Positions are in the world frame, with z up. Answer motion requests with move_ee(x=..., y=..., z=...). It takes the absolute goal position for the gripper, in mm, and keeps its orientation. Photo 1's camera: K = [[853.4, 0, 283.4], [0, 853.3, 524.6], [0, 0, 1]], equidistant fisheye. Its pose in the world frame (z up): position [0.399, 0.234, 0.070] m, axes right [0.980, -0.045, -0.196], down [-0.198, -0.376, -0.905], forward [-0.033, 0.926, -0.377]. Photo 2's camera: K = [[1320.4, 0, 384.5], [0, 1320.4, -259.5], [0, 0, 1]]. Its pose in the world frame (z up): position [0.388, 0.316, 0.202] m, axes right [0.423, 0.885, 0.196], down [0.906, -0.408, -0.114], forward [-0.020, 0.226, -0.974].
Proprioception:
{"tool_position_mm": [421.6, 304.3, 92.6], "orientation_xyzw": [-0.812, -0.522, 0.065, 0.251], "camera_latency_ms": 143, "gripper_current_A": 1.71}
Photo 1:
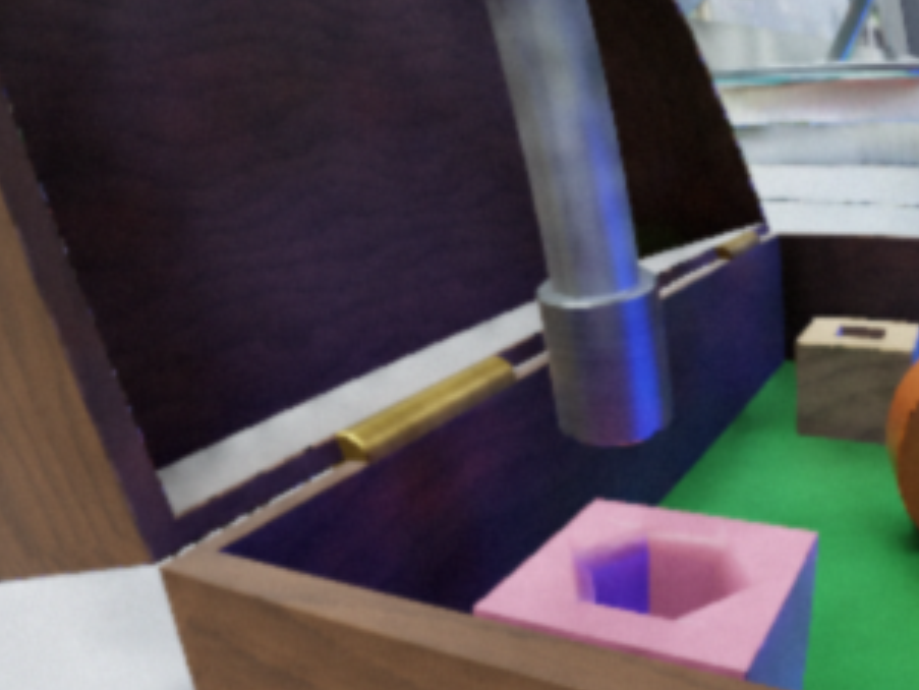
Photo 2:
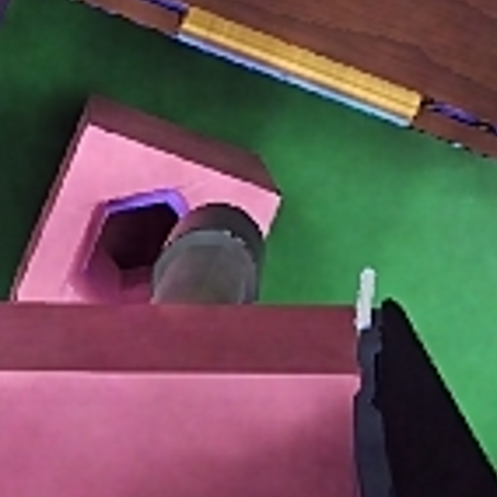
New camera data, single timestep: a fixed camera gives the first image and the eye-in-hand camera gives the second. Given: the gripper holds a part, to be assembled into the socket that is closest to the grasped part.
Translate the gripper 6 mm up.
move_ee(x=421.6, y=304.3, z=98.6)
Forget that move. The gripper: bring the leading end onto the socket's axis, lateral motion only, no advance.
move_ee(x=421.7, y=295.6, z=92.6)
